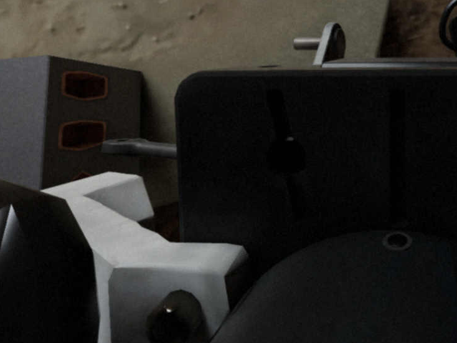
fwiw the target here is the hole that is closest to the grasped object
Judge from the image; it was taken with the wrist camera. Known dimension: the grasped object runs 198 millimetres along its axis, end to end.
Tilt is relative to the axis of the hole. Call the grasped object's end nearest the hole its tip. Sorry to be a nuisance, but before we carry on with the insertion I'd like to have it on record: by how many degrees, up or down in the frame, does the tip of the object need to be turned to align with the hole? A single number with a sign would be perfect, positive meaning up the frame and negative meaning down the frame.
-8°

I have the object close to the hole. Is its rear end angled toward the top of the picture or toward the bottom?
Bottom

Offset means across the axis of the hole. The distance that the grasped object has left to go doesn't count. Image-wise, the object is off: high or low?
Low

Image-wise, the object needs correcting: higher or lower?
Higher

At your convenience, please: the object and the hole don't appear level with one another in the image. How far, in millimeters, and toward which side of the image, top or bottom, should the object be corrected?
Toward the top, 7 mm

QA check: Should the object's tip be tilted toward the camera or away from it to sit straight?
The tip should be tilted 13° toward the camera.

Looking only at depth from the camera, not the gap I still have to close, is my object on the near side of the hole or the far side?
It's on the far side.

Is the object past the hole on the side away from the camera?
Yes

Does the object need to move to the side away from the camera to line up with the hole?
No
